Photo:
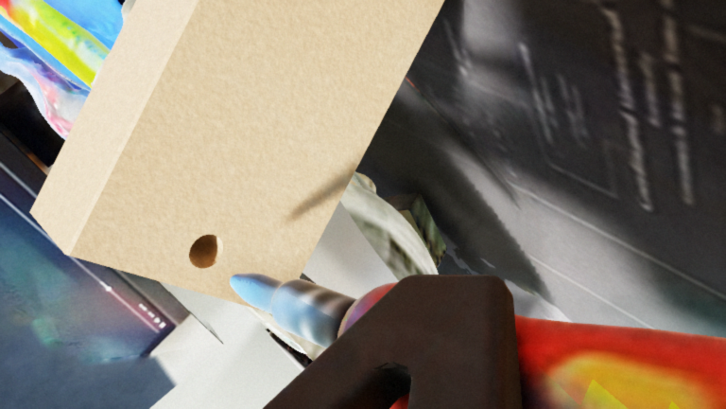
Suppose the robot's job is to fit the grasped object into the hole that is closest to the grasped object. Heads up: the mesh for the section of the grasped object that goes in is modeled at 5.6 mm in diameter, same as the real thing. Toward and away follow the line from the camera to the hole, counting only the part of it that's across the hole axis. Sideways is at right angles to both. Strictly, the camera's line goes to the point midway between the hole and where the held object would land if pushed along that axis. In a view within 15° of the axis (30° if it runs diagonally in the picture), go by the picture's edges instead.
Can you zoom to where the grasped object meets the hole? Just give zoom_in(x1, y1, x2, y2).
zoom_in(140, 180, 350, 390)
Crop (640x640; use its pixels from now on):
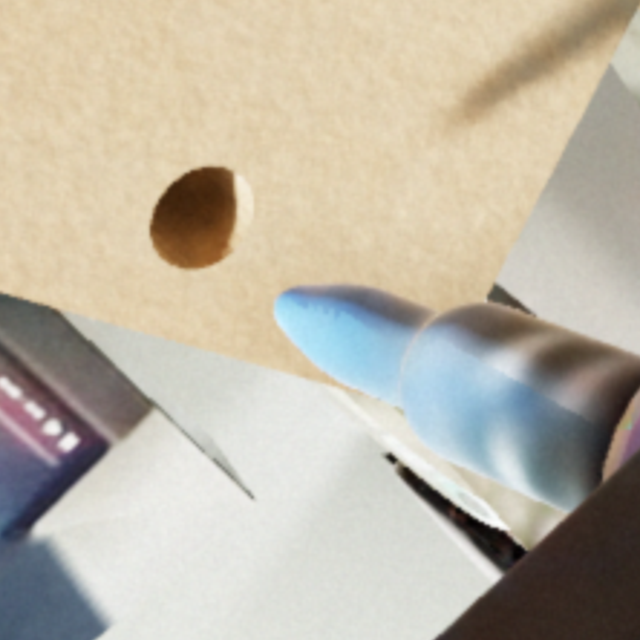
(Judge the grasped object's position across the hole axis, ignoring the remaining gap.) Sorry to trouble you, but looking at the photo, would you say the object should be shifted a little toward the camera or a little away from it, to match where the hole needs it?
toward
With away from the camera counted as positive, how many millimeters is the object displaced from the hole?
3.9 mm
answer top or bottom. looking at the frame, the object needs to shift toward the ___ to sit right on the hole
top
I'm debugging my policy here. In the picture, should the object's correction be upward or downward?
Upward
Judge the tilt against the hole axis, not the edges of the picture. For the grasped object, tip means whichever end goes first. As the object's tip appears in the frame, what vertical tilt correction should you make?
Tip tilted up
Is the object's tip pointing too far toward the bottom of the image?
Yes
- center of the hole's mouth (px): (202, 218)
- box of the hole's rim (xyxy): [150, 165, 253, 269]
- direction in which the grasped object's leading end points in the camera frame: [-0.70, -0.17, 0.70]
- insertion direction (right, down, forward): [-0.60, -0.36, 0.71]
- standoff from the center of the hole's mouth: 5.8 mm
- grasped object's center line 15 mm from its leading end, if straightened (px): (427, 428)
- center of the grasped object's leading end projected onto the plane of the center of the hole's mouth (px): (235, 261)
